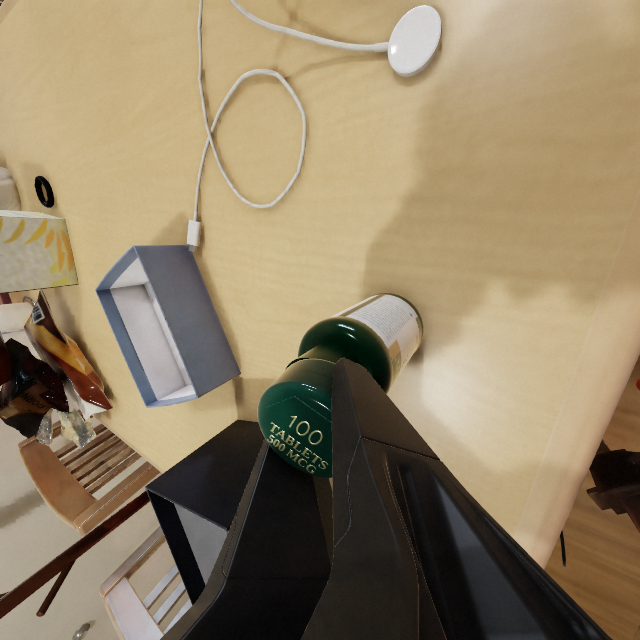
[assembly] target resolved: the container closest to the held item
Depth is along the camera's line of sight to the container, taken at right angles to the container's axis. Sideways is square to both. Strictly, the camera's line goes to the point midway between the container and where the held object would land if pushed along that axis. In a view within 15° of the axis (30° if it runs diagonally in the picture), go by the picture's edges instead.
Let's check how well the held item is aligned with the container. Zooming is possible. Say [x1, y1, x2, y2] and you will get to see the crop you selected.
[250, 270, 440, 460]
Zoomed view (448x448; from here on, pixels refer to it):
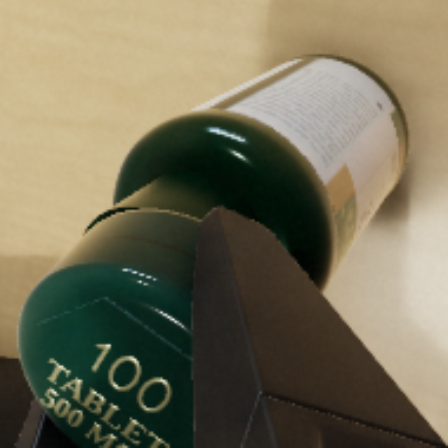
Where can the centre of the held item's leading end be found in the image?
(175, 311)
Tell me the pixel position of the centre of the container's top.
(145, 288)
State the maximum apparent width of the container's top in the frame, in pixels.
177 px
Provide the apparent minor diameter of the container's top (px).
125 px
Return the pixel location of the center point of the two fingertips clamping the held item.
(151, 295)
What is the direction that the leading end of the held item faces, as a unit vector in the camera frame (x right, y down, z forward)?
[0.38, -0.37, 0.85]
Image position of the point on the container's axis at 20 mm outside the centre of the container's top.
(74, 350)
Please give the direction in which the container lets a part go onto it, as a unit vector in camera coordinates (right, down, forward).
[0.52, -0.25, 0.82]
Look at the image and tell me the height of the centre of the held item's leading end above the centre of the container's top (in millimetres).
4.2 mm
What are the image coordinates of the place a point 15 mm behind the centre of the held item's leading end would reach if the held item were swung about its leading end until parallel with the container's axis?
(123, 363)
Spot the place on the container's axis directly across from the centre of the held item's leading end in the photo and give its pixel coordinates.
(132, 299)
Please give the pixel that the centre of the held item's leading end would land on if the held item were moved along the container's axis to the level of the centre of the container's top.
(187, 299)
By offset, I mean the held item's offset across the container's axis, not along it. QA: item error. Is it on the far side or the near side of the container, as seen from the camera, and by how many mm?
Near side, 6.0 mm
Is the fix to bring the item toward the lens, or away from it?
Away from the lens, 6.0 mm.
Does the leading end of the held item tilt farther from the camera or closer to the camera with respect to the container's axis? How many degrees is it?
Farther, 1 deg
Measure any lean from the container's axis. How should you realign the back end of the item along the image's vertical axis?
Tilt it up
